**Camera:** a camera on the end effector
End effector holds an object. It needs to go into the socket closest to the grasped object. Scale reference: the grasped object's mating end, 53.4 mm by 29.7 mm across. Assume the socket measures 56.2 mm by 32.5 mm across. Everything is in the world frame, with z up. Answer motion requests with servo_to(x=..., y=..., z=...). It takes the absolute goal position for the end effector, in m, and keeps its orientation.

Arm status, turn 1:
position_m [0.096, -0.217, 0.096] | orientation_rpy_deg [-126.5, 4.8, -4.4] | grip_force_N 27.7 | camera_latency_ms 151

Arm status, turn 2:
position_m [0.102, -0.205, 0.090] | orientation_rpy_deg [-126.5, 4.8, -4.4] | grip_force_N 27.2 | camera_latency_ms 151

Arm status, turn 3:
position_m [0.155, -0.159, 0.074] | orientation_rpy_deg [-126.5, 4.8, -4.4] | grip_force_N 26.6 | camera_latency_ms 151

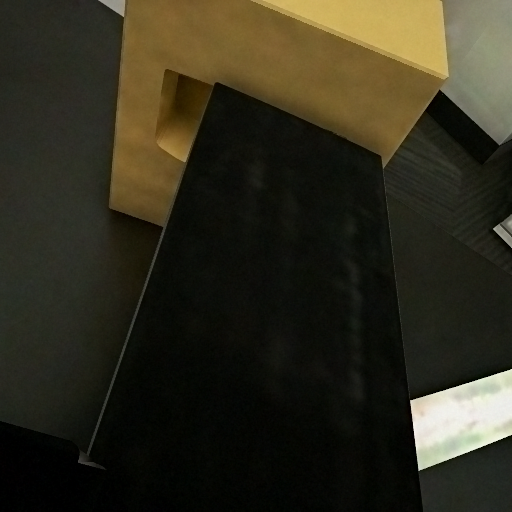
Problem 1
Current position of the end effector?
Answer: [0.155, -0.159, 0.074]
